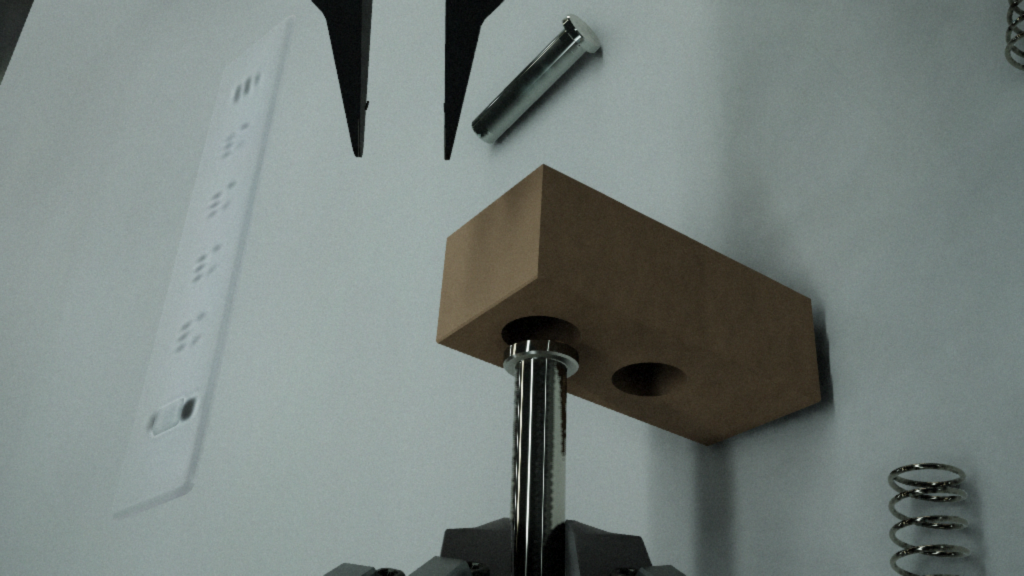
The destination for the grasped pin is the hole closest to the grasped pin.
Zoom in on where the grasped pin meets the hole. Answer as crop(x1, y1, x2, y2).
crop(350, 236, 690, 576)
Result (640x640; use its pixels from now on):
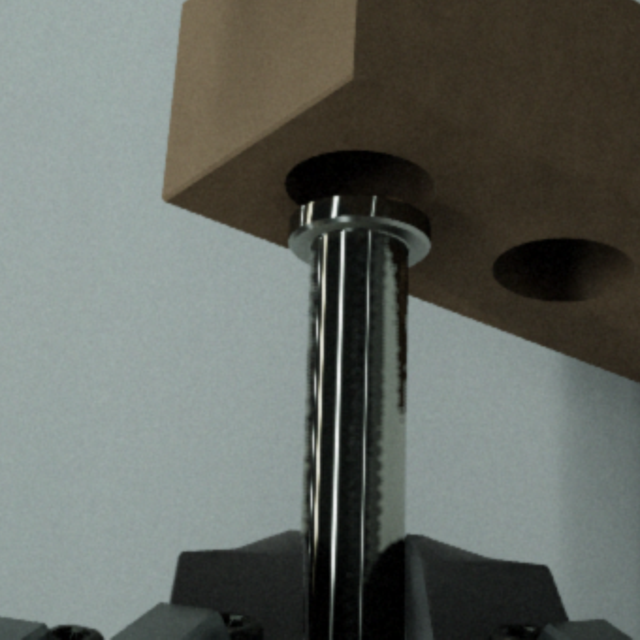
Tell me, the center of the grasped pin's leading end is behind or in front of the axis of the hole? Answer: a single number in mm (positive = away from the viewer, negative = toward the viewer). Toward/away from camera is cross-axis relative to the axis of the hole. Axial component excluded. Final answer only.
+3.9
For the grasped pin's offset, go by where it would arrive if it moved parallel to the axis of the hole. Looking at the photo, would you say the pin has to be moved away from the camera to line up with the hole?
No
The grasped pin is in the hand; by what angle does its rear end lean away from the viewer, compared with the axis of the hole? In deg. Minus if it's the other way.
+4
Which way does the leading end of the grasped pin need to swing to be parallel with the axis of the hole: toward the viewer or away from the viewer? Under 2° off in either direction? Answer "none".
Away
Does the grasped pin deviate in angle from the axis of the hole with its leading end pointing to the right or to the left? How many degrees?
Left, 1°
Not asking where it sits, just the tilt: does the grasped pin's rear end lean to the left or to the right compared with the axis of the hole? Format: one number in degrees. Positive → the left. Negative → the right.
-1
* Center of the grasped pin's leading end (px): (359, 221)
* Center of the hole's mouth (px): (360, 188)
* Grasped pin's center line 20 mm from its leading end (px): (356, 379)
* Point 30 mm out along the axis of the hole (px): (349, 424)
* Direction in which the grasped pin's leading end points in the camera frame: [0.03, -0.88, 0.46]
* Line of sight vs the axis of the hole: 61°
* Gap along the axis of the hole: 2.4 mm
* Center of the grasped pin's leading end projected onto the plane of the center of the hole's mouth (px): (360, 203)
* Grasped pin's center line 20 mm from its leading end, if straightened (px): (352, 375)
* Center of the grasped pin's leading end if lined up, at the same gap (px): (359, 206)
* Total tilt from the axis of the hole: 4°
